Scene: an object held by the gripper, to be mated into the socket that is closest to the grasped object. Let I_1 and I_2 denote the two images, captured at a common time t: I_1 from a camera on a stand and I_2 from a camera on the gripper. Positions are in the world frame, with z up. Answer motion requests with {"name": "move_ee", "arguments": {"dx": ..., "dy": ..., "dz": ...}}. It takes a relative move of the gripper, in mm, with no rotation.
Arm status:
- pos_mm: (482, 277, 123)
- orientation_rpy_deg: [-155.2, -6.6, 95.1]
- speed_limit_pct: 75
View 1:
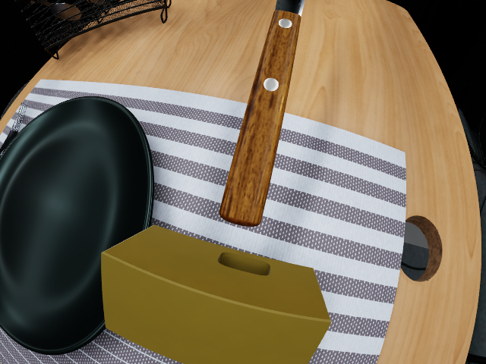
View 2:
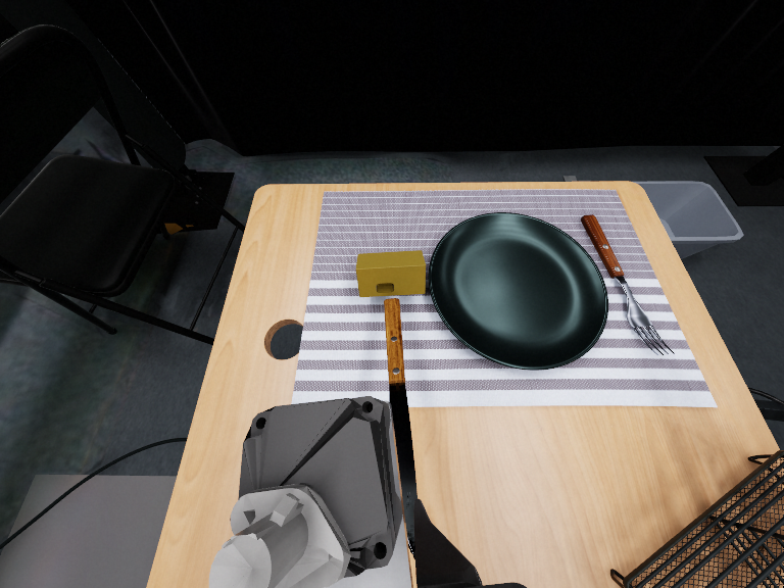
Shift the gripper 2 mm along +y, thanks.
{"name": "move_ee", "arguments": {"dx": 0, "dy": 2, "dz": 0}}

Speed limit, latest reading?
75%
